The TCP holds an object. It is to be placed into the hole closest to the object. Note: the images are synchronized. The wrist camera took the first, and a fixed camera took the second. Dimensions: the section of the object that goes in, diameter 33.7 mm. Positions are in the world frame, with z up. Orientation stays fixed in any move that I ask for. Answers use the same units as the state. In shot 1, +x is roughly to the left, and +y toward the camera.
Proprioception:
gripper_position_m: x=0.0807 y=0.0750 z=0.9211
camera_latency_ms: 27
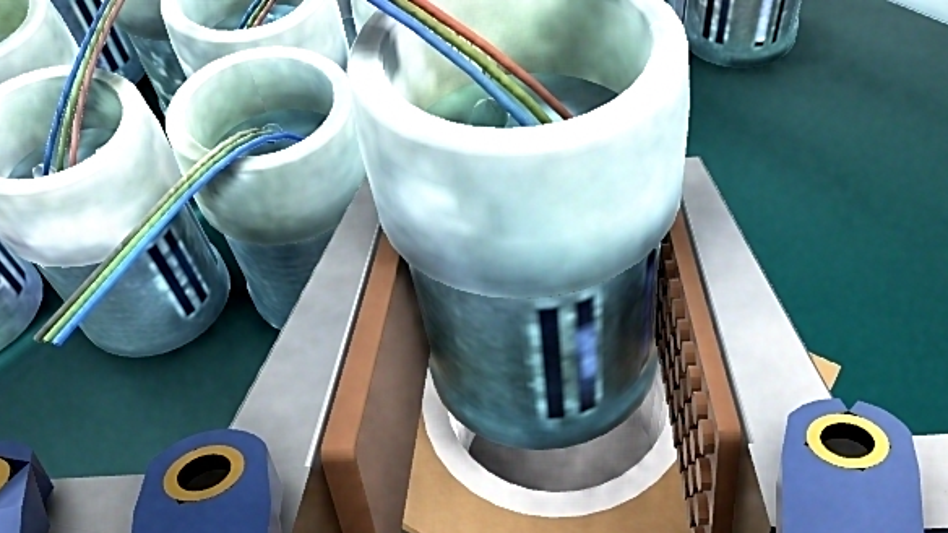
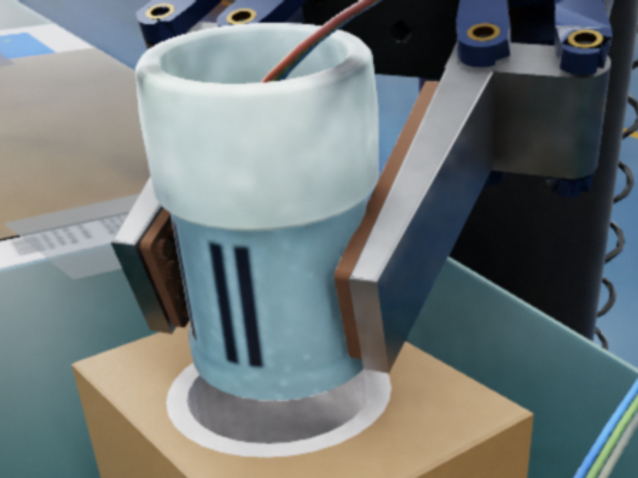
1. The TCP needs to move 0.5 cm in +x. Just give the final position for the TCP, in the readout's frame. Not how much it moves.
x=0.0857 y=0.0750 z=0.9211
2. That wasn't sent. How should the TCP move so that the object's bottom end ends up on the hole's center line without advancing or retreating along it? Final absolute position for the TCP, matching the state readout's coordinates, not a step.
x=0.0788 y=0.0753 z=0.9211
